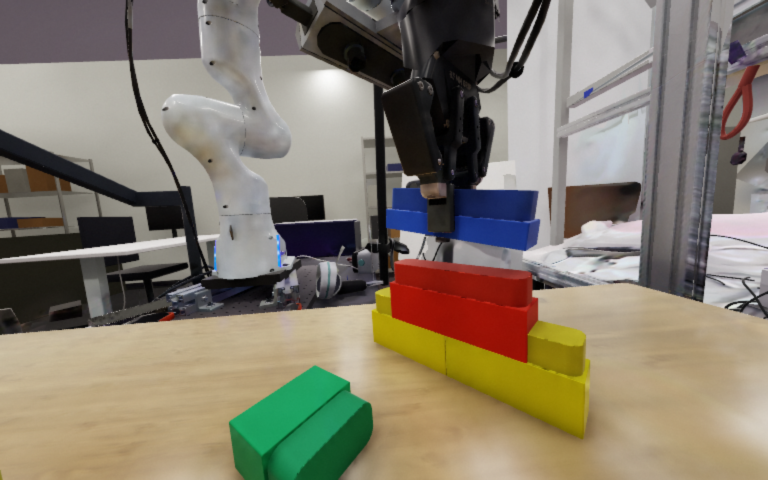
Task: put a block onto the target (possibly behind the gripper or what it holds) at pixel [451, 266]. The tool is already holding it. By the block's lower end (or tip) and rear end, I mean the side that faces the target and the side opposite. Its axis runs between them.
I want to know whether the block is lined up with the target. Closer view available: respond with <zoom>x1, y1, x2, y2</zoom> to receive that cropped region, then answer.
<zoom>340, 100, 610, 370</zoom>
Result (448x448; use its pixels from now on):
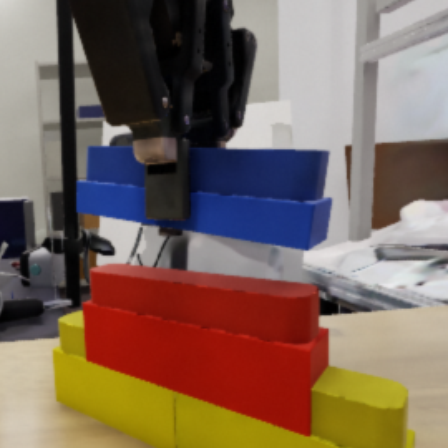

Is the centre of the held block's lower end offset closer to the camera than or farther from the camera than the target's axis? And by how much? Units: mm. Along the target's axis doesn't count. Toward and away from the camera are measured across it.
Unclear from this view: probably between 4 mm closer and 13 mm farther. A closer look or another angle would help.

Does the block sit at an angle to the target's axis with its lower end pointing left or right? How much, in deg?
Left, 6 deg

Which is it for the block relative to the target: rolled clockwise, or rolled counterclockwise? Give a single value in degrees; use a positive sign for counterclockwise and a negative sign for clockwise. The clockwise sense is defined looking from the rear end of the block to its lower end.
1

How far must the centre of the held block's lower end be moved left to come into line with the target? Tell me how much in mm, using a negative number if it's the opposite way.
-1

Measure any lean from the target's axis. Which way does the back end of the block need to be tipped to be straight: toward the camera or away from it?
The back end needs to be tipped away from the camera.

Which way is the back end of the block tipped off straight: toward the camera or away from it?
The back end is tipped toward the camera.

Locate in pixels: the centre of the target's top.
[185, 276]

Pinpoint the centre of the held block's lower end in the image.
[182, 223]

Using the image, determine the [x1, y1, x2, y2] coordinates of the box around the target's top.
[89, 263, 317, 297]

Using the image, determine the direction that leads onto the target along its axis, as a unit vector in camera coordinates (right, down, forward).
[0.06, 0.99, 0.11]

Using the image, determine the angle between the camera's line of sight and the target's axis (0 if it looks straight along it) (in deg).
77 deg

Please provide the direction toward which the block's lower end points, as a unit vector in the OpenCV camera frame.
[-0.02, 0.98, 0.21]

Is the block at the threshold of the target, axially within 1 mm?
No

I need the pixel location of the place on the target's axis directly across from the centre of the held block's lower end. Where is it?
[183, 223]

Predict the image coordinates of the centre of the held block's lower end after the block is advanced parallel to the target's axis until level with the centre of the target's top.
[184, 276]
